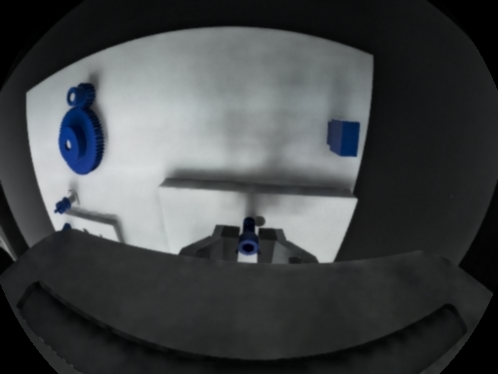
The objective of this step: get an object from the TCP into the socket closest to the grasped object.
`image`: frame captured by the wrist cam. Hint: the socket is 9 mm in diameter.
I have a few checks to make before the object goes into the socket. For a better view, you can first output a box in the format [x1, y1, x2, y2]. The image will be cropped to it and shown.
[200, 180, 300, 280]
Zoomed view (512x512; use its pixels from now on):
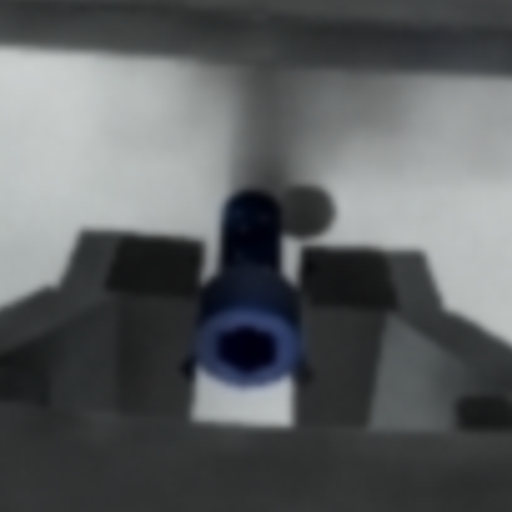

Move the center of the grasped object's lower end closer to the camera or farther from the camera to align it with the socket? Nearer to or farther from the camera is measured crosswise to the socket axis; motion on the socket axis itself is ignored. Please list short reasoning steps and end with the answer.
Leading end at [251, 211], socket at [303, 213]
Gap along the axis ≈ 2.1 mm
Pushed straight in, it lands at [252, 203]
Its miss has a component of 11.8 px closer to the camera
Scale that way ≈ 5.91 px/mm
Offset = 11.8 / 5.91 = 2.0 mm
=> farther

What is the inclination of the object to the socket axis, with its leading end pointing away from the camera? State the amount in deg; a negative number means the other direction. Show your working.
If it were straight, the object would be seen about 35° from end-on
It's seen about 34° from end-on
Its rear end leans 35 - 34 = 1° closer to the camera, so its leading end points farther from the camera
=> 1
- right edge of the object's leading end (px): [281, 211]
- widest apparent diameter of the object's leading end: 60 px
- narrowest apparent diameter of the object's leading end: 49 px
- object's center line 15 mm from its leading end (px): [249, 278]
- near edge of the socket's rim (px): [303, 186]
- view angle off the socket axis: 35 degrees
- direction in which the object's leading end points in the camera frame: [0.02, -0.39, 0.92]
